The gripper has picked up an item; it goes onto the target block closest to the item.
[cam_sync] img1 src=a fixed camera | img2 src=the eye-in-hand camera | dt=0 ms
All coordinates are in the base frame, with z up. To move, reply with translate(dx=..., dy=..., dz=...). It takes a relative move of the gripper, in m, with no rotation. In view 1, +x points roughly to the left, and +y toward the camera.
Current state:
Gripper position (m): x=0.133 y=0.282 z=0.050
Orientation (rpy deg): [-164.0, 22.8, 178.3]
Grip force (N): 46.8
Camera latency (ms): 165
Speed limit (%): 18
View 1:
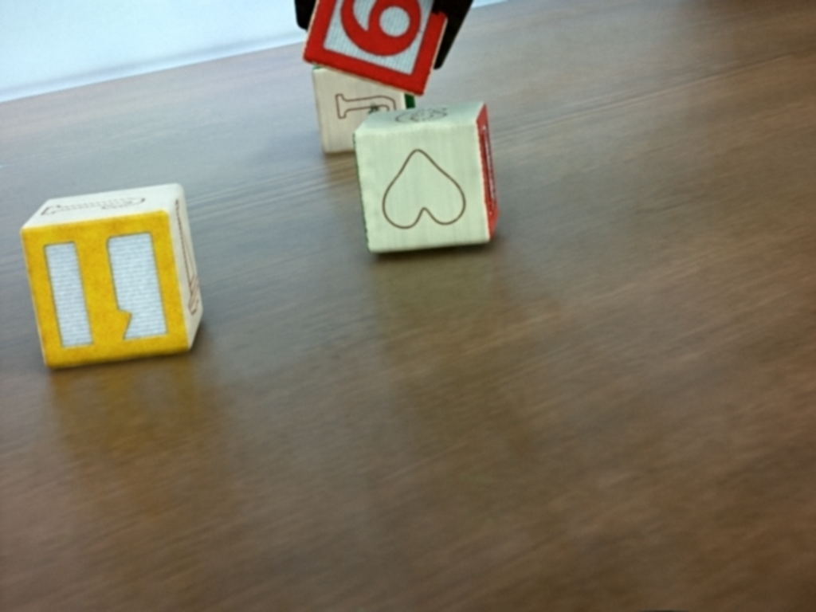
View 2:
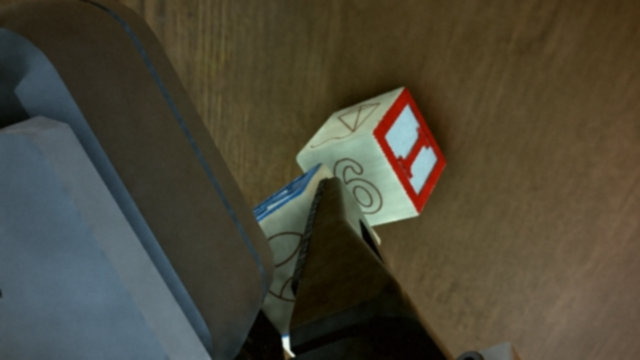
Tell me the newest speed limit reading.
18%

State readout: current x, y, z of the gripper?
x=0.133 y=0.282 z=0.050
